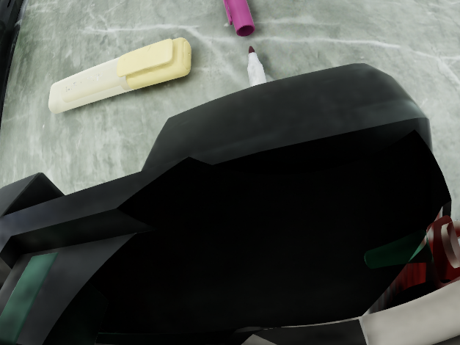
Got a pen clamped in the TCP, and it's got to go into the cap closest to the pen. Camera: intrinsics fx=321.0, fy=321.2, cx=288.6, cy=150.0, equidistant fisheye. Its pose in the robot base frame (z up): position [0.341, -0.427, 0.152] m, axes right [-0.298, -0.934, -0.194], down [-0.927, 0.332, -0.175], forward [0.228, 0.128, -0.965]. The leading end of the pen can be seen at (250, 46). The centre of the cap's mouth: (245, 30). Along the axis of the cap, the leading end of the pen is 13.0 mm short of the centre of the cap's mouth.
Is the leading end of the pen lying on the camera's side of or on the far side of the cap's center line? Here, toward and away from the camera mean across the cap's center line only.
camera's side
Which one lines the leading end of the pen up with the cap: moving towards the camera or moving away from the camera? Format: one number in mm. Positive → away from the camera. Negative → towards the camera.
+3
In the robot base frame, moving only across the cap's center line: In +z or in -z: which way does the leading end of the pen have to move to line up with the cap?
-z
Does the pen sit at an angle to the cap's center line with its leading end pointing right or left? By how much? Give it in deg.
right, 4°
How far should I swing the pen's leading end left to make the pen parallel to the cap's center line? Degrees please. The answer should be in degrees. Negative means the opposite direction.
+4
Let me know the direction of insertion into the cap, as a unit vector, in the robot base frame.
[1.00, 0.00, 0.00]
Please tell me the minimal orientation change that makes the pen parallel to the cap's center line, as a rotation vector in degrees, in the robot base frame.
[0, -4, 4]
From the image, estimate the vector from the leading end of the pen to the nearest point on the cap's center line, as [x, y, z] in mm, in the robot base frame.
[0.0, 0.4, -3.2]
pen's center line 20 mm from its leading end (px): (257, 77)
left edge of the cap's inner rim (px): (237, 33)
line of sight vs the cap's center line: 54°
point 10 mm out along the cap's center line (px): (250, 44)
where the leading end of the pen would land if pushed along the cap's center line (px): (244, 27)
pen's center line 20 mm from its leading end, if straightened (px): (260, 78)
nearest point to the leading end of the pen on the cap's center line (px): (251, 49)
